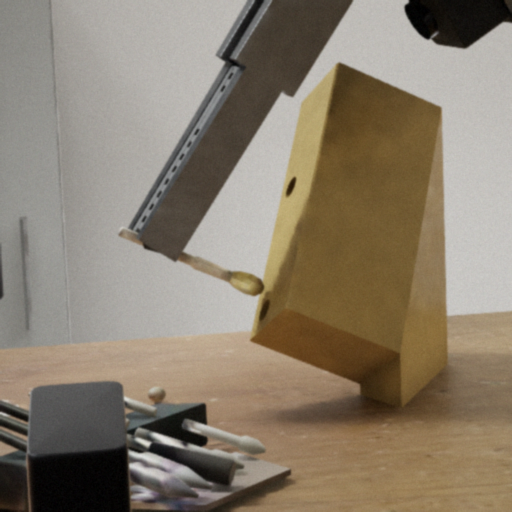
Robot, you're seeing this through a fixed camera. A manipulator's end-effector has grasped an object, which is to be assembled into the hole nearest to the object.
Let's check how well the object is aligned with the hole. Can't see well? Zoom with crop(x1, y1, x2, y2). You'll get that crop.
crop(120, 180, 290, 350)
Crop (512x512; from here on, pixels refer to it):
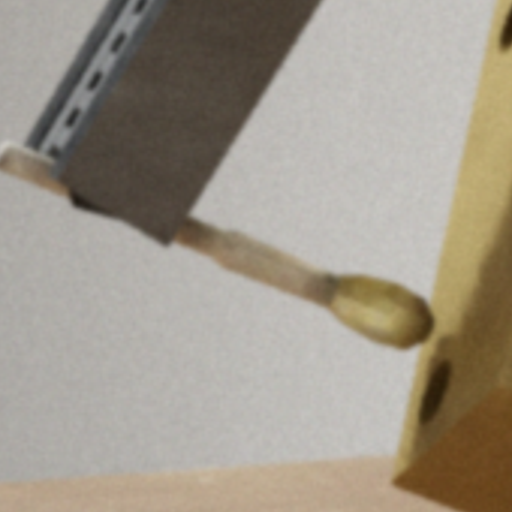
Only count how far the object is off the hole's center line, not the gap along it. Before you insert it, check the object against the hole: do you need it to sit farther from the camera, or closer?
Closer
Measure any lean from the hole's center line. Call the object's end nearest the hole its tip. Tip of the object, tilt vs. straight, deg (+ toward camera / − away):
-5°
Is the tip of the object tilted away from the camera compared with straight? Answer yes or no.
yes
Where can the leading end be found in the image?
[428, 330]
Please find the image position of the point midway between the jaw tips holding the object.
[96, 193]
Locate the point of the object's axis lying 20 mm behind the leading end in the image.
[242, 253]
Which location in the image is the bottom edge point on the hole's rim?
[421, 425]
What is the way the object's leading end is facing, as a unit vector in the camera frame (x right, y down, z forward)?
[0.86, 0.36, 0.35]
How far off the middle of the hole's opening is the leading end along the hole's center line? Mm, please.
1.4 mm
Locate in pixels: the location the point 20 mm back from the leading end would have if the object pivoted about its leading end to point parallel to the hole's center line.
[236, 253]
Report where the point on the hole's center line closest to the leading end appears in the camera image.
[421, 386]
